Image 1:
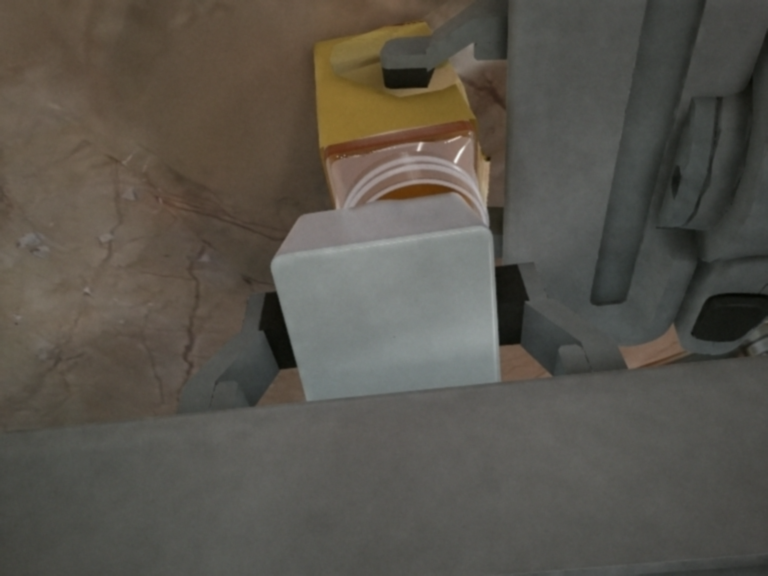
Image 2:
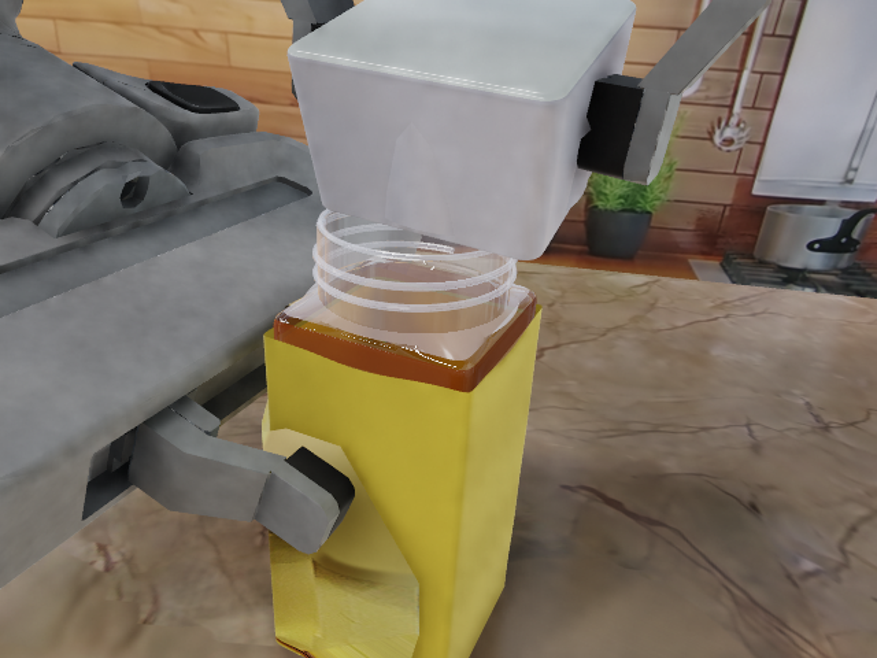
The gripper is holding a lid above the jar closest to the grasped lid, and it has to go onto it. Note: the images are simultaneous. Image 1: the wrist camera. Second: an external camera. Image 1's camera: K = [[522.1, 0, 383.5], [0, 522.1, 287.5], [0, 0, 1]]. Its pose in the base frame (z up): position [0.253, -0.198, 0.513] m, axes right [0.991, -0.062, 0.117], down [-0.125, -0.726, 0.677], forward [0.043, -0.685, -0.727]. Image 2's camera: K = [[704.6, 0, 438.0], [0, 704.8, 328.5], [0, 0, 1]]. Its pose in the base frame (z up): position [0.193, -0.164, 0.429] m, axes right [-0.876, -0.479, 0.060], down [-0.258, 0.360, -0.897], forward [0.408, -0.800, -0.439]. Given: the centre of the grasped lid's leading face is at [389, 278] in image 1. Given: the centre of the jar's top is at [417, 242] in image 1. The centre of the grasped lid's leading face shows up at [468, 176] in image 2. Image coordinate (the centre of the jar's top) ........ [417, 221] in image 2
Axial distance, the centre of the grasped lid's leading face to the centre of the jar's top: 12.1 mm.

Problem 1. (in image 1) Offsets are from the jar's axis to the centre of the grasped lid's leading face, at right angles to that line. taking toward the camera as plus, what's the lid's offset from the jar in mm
-2 mm
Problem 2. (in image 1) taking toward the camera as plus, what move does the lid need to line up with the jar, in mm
+2 mm
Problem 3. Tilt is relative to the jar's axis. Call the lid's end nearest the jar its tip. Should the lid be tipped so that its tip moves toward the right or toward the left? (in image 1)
Its tip should move toward the left.
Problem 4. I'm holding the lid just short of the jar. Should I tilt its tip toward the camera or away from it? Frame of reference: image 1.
Toward the camera.
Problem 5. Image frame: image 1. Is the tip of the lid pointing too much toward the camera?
No
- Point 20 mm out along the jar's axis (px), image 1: [428, 283]
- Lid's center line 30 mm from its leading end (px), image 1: [393, 327]
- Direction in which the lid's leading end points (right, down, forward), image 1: [-0.03, -0.46, 0.89]
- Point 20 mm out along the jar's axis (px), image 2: [421, 137]
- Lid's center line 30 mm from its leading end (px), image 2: [471, 45]
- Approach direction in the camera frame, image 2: [-0.06, 0.90, 0.44]
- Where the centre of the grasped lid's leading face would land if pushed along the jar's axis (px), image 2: [464, 227]
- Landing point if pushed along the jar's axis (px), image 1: [385, 254]
